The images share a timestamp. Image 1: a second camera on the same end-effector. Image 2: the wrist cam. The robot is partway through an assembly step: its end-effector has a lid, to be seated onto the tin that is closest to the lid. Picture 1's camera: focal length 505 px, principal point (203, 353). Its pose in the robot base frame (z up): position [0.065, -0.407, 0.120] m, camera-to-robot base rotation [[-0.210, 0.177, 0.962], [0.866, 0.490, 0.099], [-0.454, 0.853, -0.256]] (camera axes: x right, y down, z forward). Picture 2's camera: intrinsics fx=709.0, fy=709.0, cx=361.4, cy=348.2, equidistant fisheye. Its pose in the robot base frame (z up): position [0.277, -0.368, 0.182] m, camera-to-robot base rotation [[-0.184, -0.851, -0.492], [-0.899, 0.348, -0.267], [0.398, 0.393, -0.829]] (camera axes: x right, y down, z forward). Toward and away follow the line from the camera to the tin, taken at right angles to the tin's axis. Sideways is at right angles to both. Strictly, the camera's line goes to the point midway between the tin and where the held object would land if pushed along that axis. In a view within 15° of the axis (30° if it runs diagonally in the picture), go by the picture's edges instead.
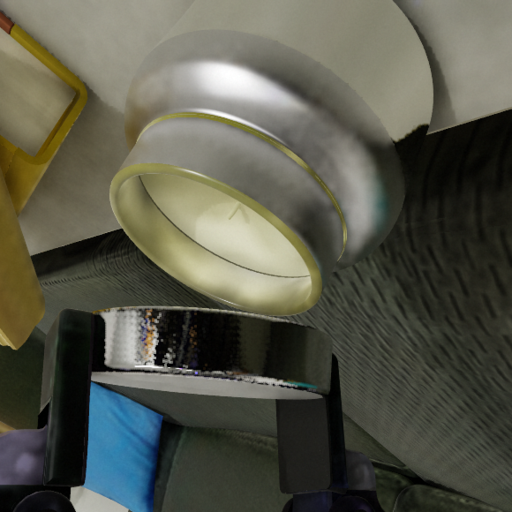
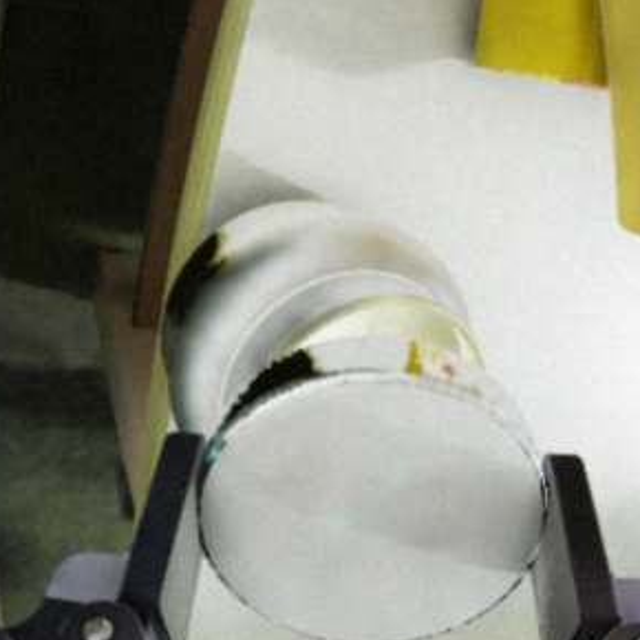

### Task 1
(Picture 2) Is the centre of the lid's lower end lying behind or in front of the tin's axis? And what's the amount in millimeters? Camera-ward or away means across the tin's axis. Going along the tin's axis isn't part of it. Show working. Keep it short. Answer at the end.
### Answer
Picture 2: leading end at (371, 486), tin at (375, 428)
Picture 1: leading end at (205, 335), tin at (210, 253)
Let g be the gap along the axis, d the offset away from picture 2's camera, and s the offset to the right in picture 2
s ≈ -7.9 mm
In picture 2 it looks 7.9 mm out along the axis: 0.64 g + 0.77 d + 0.03 s = 7.9
In picture 1 it looks 18.7 mm out along the axis: 0.91 g - 0.4 d + 0.14 s = 18.7
Solving: g = 19.3 mm, d = -5.5 mm
So: 5.5 mm in front
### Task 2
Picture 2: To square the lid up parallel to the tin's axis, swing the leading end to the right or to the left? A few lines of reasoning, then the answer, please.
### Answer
Leading end at (371, 486)
10 mm back along its center line: (371, 519)
If it were straight, that would be at (394, 516)
The difference has a component of 19.6 px to the left
At about 5.57 px/mm, that's 19.6 / 5.57 = 3.5 mm
Its back end leans asin(3.5 / 10) = 20° that way, so its leading end points to the right
So: Left
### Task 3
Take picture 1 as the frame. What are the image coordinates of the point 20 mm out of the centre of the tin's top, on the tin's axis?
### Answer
(174, 317)
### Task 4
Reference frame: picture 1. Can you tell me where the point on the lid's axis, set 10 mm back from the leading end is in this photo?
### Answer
(202, 373)
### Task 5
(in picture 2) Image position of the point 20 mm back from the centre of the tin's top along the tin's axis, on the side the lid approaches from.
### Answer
(417, 478)
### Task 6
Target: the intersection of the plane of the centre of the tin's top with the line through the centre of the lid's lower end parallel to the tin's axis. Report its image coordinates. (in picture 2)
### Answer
(334, 436)
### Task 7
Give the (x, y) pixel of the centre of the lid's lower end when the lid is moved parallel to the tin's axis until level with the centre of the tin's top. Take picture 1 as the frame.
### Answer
(238, 274)
